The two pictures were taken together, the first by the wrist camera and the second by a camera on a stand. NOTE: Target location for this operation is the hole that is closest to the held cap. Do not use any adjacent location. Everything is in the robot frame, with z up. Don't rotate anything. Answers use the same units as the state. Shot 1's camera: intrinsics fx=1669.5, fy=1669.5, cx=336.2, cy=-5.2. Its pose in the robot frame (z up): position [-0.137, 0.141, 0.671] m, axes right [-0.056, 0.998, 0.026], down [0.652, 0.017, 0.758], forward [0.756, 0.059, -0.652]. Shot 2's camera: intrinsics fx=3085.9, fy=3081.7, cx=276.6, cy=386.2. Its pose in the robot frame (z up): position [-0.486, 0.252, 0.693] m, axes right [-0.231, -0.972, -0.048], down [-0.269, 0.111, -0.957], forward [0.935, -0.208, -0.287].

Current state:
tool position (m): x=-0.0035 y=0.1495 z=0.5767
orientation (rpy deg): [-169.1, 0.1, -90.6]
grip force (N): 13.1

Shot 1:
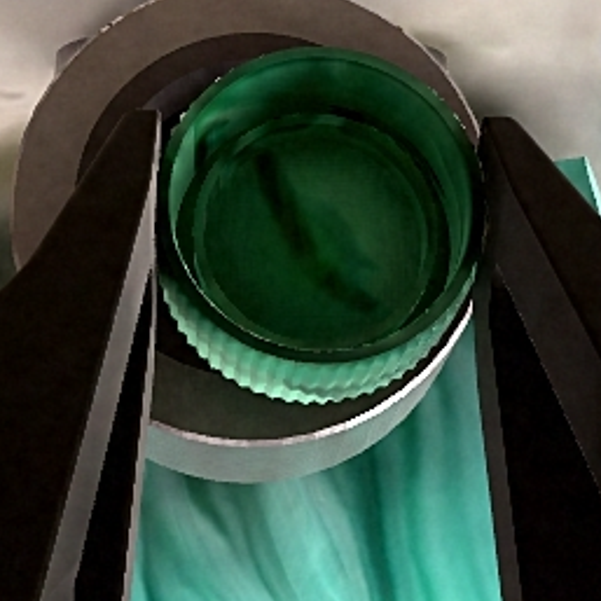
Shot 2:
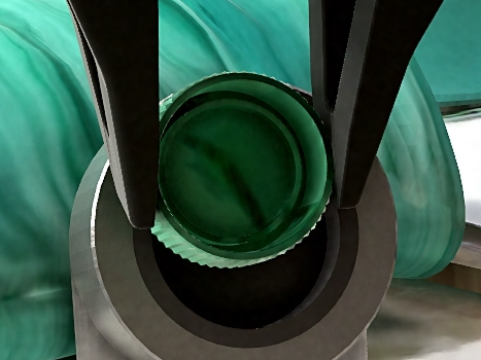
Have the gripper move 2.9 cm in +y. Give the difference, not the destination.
x=0.0000 y=0.0290 z=0.0000

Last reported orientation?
[-169.1, 0.1, -90.6]
